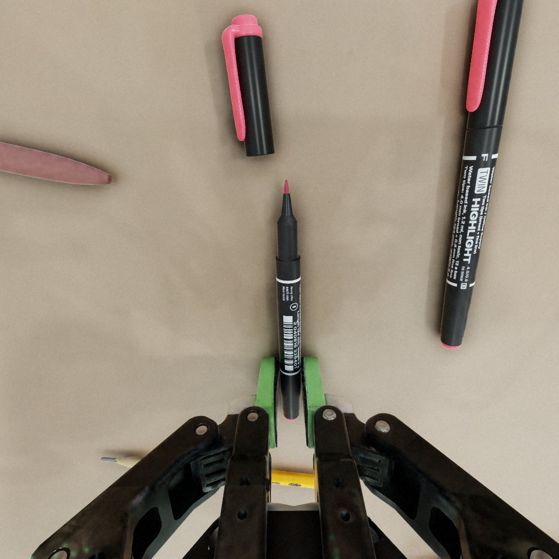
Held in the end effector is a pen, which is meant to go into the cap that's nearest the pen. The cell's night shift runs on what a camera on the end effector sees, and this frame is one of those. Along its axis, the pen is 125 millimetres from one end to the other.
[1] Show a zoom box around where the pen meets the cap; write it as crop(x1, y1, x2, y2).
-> crop(210, 120, 340, 250)
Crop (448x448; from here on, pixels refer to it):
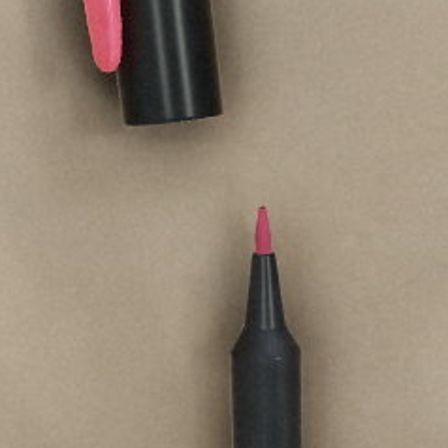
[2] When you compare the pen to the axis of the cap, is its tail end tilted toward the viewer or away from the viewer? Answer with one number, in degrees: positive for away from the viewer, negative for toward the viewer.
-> 0
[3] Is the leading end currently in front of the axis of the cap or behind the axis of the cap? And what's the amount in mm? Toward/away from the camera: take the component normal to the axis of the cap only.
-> Hard to tell from this view: probably between 1.0 mm in front and 14.0 mm behind. A closer look or another angle would help.
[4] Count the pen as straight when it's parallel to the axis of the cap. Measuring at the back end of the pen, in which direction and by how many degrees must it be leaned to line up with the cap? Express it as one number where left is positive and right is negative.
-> -4°
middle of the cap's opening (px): [173, 120]
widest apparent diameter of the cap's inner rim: 82 px
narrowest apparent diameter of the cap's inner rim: 4 px
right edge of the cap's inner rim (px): [215, 115]
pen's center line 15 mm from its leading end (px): [265, 339]
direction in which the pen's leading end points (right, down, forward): [-0.03, -0.91, -0.42]
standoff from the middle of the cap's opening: 9.9 mm
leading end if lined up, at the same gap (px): [185, 216]
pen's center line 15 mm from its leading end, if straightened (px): [274, 338]
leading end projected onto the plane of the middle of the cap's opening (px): [253, 110]
